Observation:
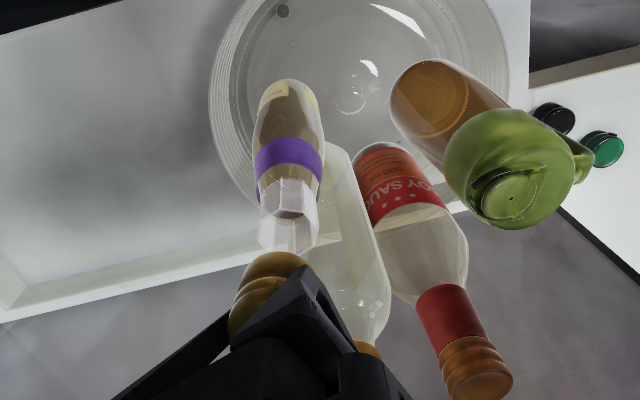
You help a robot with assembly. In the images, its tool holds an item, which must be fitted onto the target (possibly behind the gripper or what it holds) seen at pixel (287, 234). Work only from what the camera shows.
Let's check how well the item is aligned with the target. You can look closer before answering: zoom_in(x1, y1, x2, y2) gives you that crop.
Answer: zoom_in(190, 160, 400, 370)
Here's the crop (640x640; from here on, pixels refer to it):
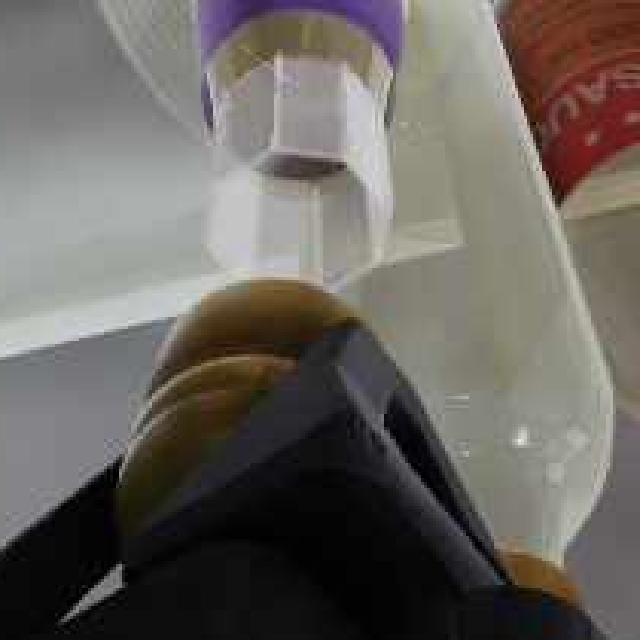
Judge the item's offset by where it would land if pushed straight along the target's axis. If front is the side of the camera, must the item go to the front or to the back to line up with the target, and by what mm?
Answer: To the front, 19.9 mm.
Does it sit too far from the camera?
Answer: Yes.
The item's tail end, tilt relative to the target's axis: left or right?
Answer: Left
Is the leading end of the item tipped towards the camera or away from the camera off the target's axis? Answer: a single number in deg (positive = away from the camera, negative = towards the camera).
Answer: 8
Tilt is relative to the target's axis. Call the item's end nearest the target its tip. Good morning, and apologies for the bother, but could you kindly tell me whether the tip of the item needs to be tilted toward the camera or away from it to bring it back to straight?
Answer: Toward
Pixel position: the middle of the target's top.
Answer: (298, 225)
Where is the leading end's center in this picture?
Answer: (275, 376)
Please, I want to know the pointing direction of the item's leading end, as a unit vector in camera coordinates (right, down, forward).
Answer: [0.01, -0.37, 0.93]
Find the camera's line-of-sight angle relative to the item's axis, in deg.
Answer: 35°
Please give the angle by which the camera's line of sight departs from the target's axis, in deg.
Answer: 35°
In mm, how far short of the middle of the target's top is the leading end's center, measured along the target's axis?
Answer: 10.3 mm
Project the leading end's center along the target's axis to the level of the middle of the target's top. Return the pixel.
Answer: (277, 330)
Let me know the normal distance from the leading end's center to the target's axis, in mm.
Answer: 20.1 mm
